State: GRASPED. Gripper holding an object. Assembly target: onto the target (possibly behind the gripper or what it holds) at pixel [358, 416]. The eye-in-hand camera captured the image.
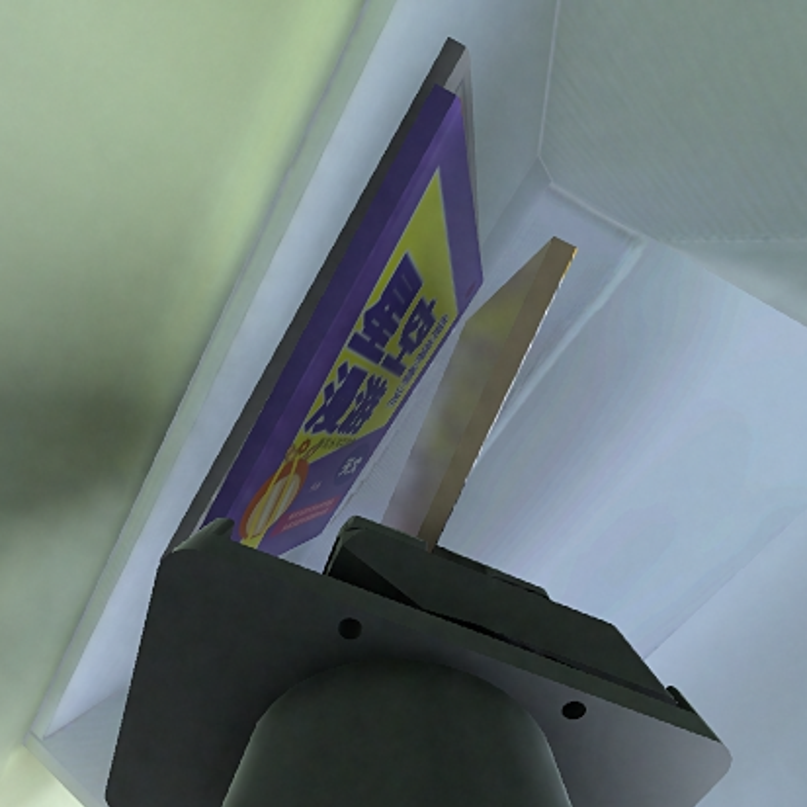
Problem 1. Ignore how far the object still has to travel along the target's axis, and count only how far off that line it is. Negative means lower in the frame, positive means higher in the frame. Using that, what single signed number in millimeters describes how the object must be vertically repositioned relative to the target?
+24.9 mm
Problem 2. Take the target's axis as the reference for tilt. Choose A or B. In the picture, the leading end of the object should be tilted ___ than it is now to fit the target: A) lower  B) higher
B
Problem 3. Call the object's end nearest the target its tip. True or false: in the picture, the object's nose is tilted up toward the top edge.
False
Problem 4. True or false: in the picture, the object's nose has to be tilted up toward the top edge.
True
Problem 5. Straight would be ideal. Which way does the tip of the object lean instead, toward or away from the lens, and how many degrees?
Toward the lens, 14°
